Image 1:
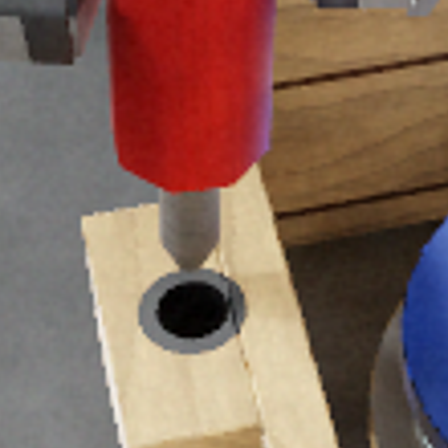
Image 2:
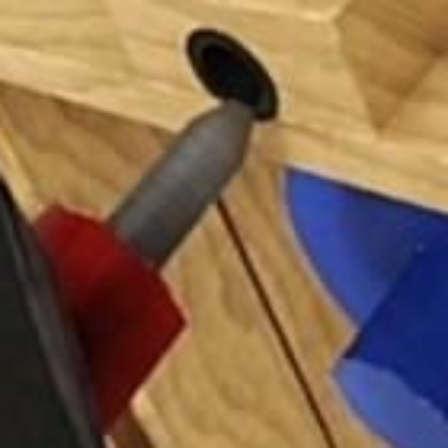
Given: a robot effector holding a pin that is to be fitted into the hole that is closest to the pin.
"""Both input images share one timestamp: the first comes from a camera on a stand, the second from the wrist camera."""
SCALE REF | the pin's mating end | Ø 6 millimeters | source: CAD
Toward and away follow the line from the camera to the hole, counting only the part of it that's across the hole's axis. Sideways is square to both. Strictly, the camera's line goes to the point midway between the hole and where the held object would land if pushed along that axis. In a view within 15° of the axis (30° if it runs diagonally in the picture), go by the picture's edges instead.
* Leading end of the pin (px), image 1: [189, 261]
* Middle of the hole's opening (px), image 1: [192, 310]
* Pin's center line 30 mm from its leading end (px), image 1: [190, 44]
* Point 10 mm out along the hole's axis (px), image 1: [186, 247]
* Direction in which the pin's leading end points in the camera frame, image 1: [-0.10, 0.67, 0.74]
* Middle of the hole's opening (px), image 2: [231, 75]
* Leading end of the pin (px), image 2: [242, 110]
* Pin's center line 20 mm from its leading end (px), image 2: [97, 288]
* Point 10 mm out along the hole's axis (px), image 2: [161, 147]
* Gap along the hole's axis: 3 mm
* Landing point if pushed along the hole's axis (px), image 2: [263, 87]
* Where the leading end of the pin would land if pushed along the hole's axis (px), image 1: [191, 281]
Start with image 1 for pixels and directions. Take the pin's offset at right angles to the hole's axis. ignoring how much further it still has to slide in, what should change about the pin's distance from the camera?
make it closer
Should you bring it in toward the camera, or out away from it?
In toward the camera
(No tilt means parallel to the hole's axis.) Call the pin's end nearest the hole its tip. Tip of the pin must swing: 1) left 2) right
2
